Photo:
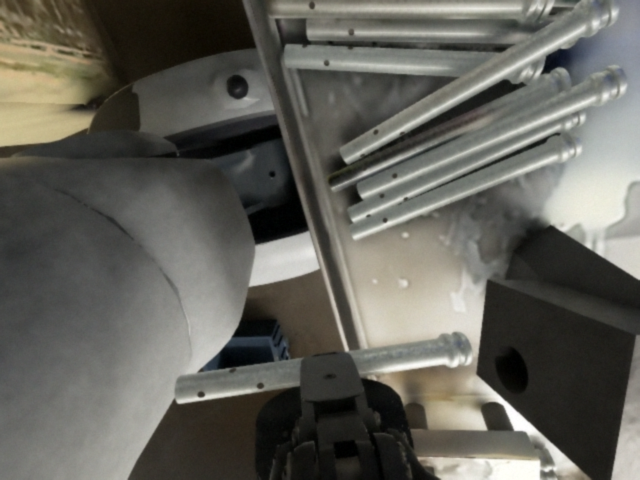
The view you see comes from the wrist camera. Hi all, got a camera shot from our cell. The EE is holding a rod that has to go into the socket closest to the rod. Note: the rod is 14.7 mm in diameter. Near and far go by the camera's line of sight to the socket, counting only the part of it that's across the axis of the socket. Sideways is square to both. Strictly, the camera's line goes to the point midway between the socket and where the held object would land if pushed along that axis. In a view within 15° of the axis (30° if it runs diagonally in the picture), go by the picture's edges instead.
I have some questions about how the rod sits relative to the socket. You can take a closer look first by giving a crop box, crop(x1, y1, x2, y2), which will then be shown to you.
crop(340, 200, 580, 440)
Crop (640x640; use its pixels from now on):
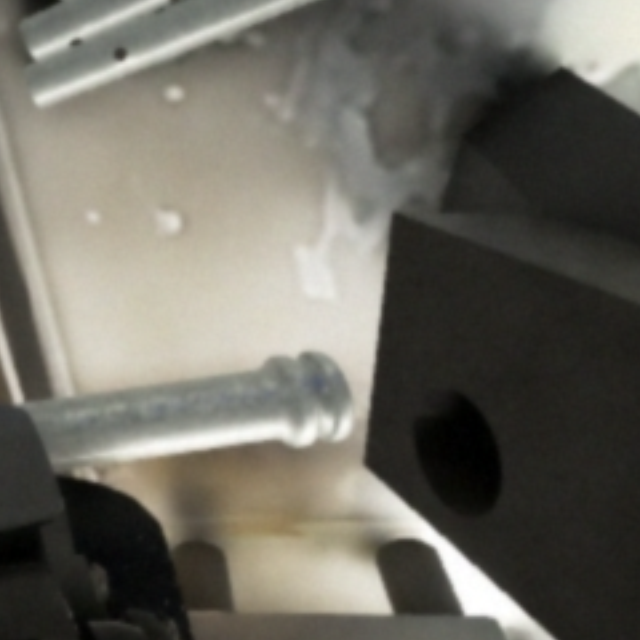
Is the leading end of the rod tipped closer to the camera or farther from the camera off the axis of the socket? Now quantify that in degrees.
5° closer
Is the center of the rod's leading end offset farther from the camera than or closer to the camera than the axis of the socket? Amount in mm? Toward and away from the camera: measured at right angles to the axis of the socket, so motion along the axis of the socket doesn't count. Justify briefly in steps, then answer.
Leading end at (331, 393), socket at (454, 451)
Gap along the axis ≈ 18.7 mm
Pushed straight in, it lands at (433, 394)
Its miss has a component of 9.2 px farther from the camera
Scale that way ≈ 3.99 px/mm
Offset = 9.2 / 3.99 = 2.3 mm
Answer: 2.3 mm farther
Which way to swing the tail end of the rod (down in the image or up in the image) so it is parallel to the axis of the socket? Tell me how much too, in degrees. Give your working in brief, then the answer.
Leading end at (331, 393)
30 mm back along its center line: (161, 418)
If it were straight, that would be at (162, 392)
The difference has a component of 26.0 px down in the image
At about 6.35 px/mm, that's 26.0 / 6.35 = 4.1 mm
Its tail end leans asin(4.1 / 30) = 8° that way, so its leading end points up in the image
Answer: 8° up
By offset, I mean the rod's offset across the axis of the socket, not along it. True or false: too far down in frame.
False
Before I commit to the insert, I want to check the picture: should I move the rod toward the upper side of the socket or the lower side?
Move it toward the lower side in the picture.
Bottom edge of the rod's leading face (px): (345, 440)
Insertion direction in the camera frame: [0.99, 0.04, 0.10]
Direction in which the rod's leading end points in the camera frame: [0.99, -0.12, 0.07]
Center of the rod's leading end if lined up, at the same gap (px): (348, 451)
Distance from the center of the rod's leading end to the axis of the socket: 9.2 mm
